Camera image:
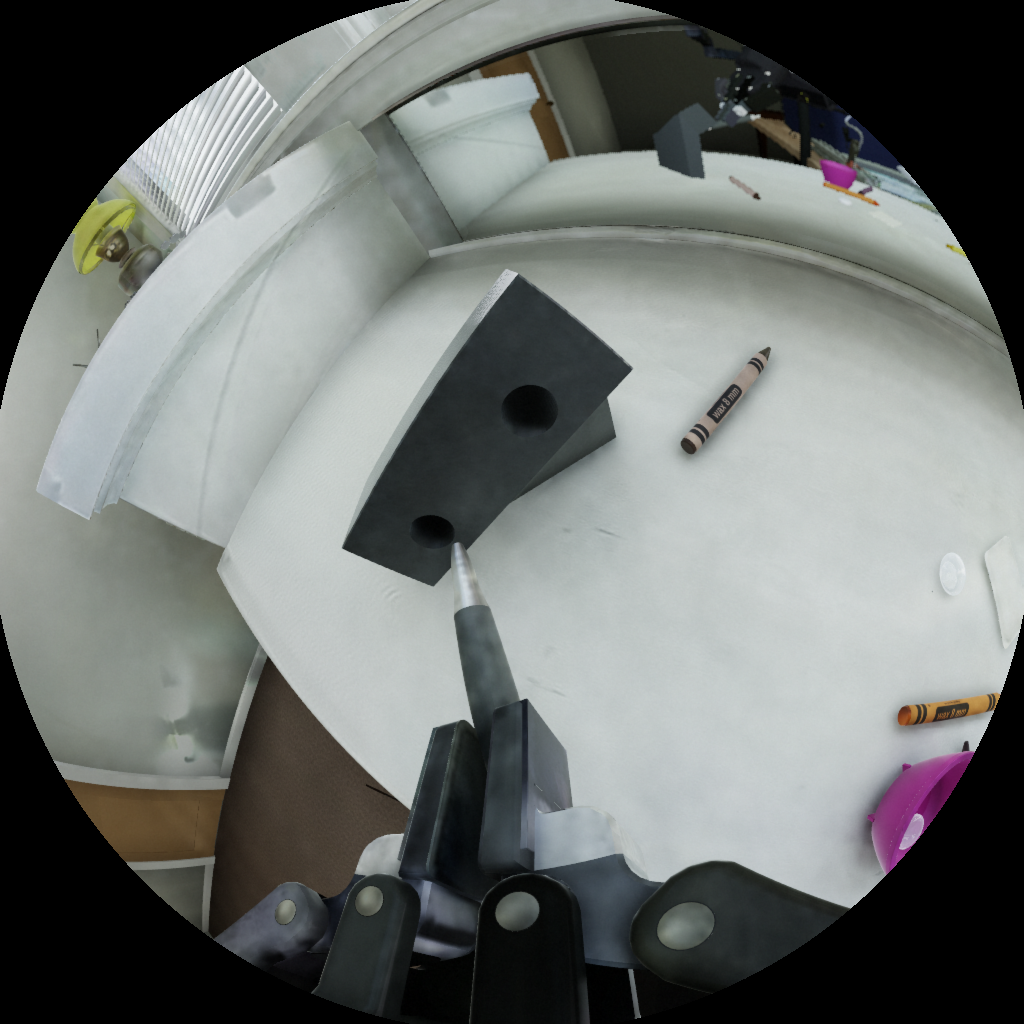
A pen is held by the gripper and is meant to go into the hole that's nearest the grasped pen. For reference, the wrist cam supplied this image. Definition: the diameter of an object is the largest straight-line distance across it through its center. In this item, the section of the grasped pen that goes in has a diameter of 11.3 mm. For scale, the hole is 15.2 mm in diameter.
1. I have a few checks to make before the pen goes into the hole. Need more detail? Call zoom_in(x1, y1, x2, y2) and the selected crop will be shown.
zoom_in(360, 460, 560, 660)
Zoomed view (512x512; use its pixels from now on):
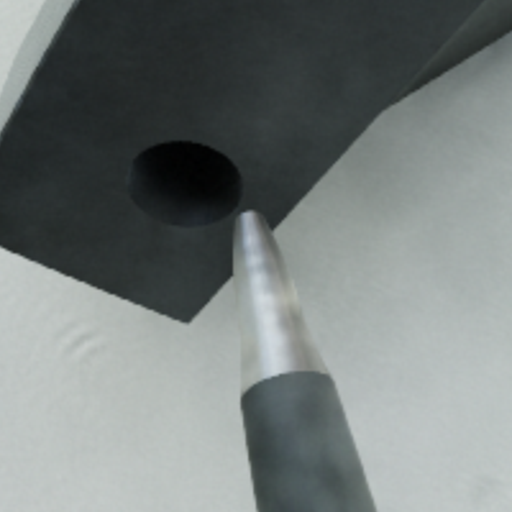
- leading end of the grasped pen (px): [249, 218]
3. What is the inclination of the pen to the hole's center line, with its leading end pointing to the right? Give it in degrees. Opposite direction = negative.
-11
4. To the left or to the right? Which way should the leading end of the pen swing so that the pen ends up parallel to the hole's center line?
right
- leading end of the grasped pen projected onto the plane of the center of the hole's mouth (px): [251, 163]
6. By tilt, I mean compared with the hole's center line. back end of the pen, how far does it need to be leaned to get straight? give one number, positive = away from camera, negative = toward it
-5°
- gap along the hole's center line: 10 mm
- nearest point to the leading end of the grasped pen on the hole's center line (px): [178, 241]
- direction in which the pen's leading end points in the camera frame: [-0.26, -0.72, 0.65]
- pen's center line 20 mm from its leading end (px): [281, 365]
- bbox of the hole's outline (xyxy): [126, 141, 242, 226]
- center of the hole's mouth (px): [184, 185]
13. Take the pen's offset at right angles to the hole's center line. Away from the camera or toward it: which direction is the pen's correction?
Away from the camera.
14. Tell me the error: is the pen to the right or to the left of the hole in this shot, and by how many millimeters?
To the right, 8 millimeters
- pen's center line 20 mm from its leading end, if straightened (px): [245, 356]
